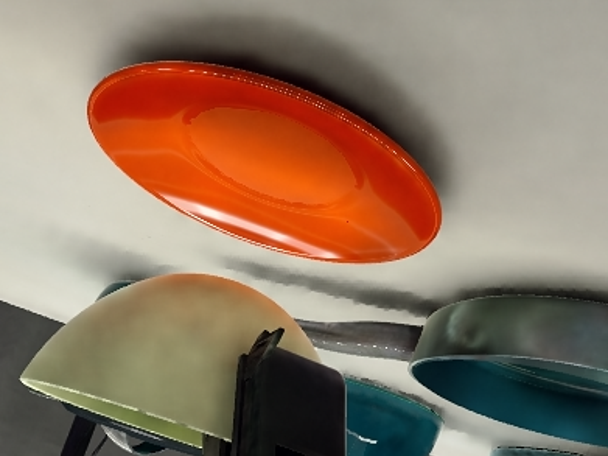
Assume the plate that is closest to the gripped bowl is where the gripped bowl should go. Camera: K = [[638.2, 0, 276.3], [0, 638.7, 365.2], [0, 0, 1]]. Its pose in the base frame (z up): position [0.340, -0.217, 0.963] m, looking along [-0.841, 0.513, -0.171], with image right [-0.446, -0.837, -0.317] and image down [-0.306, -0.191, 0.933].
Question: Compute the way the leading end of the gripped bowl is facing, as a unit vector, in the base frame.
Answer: [-0.01, 0.02, -1.00]
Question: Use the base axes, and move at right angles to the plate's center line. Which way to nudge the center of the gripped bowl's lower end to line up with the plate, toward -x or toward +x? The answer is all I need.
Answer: -x
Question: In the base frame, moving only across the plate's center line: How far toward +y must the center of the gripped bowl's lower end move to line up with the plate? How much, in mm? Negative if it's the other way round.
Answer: 3.7
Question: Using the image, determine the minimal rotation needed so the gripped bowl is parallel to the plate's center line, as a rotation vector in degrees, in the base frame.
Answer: [-1, -1, 0]
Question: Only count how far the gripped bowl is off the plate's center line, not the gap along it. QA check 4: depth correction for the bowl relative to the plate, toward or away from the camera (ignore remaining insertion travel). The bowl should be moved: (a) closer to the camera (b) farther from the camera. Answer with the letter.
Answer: b
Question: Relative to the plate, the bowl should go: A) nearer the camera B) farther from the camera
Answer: B
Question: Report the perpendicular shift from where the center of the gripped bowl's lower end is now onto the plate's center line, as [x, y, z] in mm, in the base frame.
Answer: [-3.5, 3.7, 0.0]
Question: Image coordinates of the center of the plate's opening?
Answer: (267, 187)
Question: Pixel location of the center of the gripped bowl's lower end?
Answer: (233, 290)
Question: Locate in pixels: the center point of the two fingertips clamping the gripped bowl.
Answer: (276, 379)
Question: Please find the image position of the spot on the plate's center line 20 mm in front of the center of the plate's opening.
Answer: (244, 252)
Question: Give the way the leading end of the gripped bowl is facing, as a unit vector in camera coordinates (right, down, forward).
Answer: [0.30, -0.93, 0.19]
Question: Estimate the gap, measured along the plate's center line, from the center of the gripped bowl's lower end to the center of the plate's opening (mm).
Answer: 32.5
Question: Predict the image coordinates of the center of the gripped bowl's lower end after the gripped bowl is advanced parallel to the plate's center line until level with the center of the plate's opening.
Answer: (273, 181)
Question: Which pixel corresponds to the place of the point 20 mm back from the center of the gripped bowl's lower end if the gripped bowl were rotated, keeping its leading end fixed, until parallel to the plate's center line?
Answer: (208, 360)
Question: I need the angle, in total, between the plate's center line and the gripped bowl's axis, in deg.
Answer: 2
